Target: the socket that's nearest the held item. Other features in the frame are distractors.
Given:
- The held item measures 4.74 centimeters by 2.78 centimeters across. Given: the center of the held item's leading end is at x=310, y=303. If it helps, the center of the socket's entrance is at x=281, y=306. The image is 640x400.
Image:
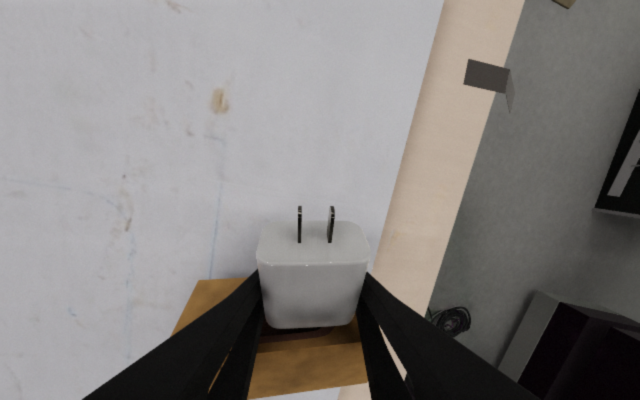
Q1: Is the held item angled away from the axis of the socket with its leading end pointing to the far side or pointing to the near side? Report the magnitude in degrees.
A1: Far side, 2°
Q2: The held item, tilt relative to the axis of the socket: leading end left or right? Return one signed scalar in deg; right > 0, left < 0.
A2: 0
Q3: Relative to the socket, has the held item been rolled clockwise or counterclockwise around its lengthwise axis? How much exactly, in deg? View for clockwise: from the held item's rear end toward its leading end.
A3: Clockwise, 2°
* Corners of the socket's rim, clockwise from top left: x=242, y=286, x=321, y=281, x=328, y=330, x=228, y=339
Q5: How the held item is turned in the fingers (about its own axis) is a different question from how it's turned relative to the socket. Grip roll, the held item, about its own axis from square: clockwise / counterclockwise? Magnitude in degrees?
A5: Counterclockwise, 3°
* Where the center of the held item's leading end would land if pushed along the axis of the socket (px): x=309, y=307
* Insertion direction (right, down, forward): [-0.07, 0.88, 0.48]
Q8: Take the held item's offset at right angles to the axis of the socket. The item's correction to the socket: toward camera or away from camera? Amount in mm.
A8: Away from camera, 1.6 mm.
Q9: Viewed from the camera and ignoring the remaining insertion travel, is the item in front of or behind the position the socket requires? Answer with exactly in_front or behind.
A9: in_front
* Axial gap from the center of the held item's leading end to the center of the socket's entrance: 4.2 mm
